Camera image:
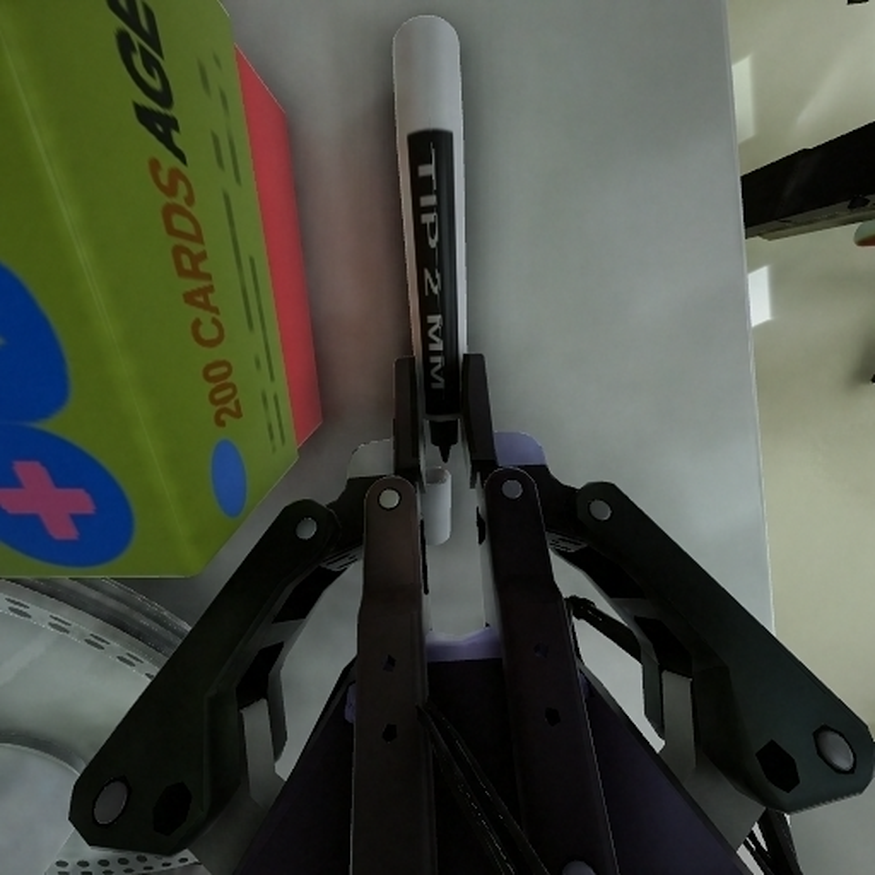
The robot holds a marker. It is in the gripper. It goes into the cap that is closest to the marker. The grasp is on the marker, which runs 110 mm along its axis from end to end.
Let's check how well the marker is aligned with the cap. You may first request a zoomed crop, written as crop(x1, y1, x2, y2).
crop(370, 360, 550, 540)
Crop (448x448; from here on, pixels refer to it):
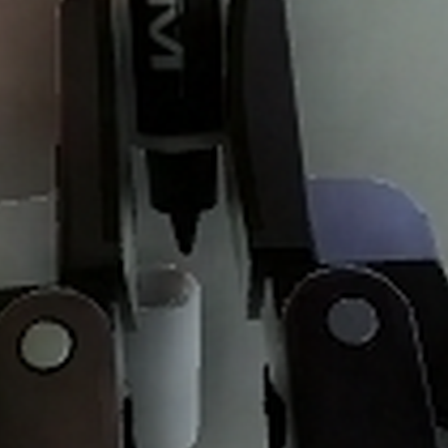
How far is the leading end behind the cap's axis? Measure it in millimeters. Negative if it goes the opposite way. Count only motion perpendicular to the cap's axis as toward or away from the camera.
-2.1
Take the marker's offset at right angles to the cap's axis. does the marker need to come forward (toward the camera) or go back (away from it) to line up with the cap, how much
back, 2.1 mm
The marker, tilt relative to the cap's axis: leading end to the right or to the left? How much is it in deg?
Right, 1°
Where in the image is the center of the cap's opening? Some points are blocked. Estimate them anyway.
[144, 286]
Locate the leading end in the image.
[186, 251]
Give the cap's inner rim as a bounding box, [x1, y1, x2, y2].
[104, 267, 184, 306]
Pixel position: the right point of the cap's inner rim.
[184, 284]
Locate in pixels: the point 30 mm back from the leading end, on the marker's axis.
[176, 48]
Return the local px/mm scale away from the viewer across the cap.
3.2
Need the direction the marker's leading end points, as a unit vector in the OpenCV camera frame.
[0.05, 0.93, 0.37]
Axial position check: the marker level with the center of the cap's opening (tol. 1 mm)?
No
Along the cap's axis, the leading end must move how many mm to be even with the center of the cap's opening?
6.6 mm
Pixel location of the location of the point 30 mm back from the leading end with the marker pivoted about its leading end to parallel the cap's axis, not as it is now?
[179, 47]
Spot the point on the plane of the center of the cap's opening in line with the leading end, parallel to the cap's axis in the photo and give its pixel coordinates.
[187, 290]
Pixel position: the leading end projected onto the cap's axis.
[142, 247]
